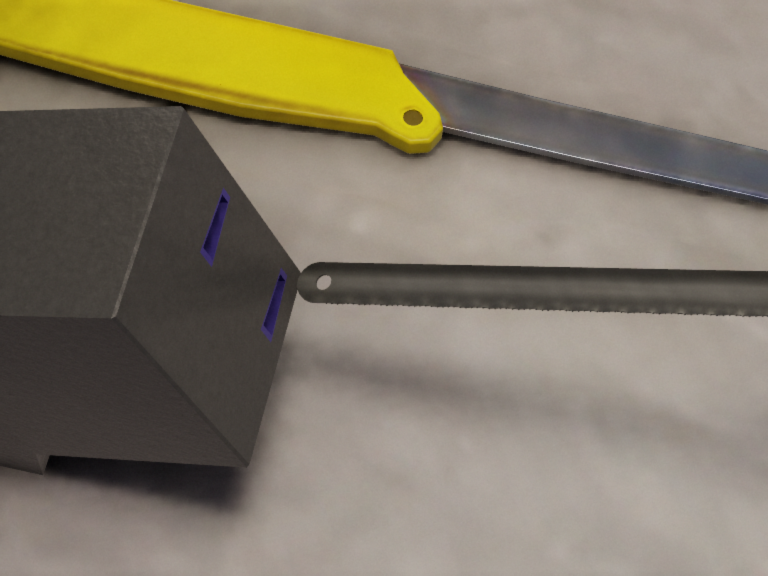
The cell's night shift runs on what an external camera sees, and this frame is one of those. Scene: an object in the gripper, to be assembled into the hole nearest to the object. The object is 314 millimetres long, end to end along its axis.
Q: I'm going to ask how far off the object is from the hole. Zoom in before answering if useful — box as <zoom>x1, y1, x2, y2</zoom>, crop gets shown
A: <zoom>230, 180, 450, 400</zoom>
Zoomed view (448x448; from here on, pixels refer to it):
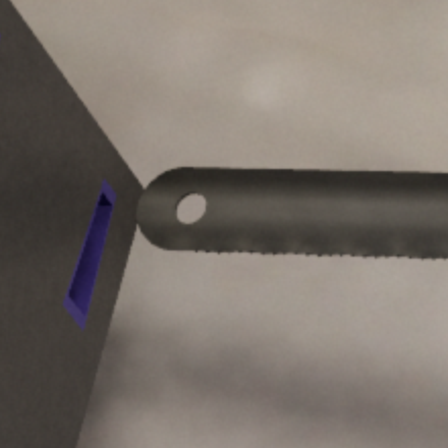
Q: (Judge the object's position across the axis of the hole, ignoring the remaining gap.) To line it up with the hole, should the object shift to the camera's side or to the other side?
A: the camera's side
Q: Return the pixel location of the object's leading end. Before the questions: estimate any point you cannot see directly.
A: (138, 207)
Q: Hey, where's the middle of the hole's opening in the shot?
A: (93, 253)
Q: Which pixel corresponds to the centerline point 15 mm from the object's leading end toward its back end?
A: (255, 210)
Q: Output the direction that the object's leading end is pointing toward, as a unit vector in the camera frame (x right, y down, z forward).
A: [-0.92, -0.02, 0.40]
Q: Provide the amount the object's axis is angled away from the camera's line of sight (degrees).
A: 64
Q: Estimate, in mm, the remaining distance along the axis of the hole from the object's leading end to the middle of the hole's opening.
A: 3.3 mm
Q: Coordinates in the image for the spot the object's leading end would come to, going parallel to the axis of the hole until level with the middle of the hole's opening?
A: (113, 207)
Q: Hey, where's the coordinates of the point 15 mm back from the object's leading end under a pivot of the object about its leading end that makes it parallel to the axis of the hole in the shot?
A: (256, 209)
